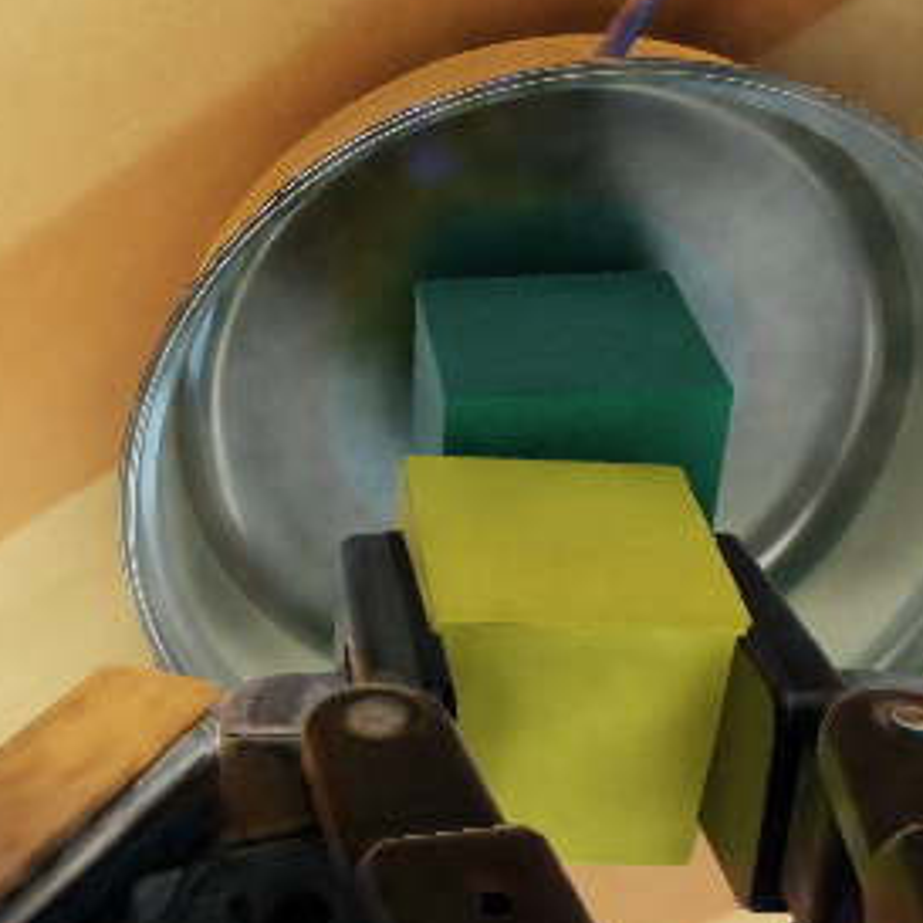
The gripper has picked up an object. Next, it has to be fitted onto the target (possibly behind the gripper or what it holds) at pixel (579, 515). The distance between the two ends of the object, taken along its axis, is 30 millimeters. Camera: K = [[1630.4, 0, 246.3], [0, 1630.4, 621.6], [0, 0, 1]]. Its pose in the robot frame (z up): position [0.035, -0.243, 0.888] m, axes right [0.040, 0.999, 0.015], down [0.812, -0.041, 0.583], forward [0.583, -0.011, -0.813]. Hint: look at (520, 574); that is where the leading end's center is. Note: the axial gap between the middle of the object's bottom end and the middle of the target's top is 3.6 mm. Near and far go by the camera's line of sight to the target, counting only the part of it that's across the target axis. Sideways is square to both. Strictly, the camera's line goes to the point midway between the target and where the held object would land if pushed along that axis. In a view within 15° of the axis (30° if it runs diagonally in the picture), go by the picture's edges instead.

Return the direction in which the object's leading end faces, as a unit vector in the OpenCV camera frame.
[-0.02, -0.59, 0.81]

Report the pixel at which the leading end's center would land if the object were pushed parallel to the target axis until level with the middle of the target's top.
(515, 556)

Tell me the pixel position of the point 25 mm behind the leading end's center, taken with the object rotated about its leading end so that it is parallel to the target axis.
(559, 721)

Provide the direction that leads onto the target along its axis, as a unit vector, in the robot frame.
[0.00, 0.00, -1.00]

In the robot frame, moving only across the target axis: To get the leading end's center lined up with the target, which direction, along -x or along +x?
-x

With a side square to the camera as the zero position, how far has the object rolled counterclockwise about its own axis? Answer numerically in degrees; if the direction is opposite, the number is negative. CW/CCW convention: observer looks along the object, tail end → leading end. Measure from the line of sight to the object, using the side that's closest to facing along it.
-21

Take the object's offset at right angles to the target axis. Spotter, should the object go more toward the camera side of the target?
Yes

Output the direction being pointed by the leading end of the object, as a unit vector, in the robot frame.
[0.00, 0.00, -1.00]

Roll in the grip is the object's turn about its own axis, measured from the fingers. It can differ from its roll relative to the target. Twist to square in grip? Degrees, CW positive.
-3°

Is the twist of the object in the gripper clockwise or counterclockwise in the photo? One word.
clockwise

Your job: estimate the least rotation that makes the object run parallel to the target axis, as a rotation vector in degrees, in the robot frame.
[0, 0, 0]

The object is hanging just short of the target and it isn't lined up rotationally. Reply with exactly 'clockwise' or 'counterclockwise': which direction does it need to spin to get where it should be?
counterclockwise

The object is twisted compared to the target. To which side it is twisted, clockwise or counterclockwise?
Clockwise

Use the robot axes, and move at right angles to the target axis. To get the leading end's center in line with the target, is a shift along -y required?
no

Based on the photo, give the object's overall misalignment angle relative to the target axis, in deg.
0 deg
